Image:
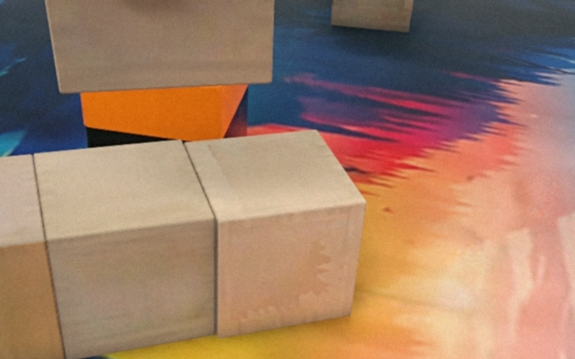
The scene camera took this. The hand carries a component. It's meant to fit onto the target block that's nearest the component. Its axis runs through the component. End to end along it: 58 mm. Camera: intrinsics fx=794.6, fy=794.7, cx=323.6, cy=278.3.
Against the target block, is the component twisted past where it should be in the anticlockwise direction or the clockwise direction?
clockwise
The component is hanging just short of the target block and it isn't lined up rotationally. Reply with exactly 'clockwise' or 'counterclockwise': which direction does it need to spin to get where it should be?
counterclockwise
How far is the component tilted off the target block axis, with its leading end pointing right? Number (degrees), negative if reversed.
1
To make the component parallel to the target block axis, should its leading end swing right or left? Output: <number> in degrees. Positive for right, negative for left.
-1
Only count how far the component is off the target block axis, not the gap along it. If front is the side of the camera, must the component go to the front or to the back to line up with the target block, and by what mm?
To the back, 24.9 mm.
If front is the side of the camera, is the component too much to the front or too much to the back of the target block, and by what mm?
Too much to the front, 24.9 mm.
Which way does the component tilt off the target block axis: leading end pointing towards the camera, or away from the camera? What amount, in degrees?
1 degree away
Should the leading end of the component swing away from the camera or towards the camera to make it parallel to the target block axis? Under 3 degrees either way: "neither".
neither
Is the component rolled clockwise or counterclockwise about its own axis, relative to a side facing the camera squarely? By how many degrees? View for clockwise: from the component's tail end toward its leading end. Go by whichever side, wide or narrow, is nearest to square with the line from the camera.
4 degrees counterclockwise
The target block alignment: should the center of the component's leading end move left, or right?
left
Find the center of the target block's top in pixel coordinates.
(120, 184)
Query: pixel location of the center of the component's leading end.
(159, 45)
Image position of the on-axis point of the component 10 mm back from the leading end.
(157, 13)
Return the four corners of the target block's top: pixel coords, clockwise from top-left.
(31, 152), (181, 138), (216, 217), (45, 239)
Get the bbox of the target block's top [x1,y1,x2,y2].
[31, 138, 216, 239]
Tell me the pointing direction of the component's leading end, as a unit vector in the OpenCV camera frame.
[-0.07, 0.76, 0.64]
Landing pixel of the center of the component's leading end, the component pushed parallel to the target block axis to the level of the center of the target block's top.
(167, 219)
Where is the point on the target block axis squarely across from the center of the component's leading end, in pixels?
(105, 14)
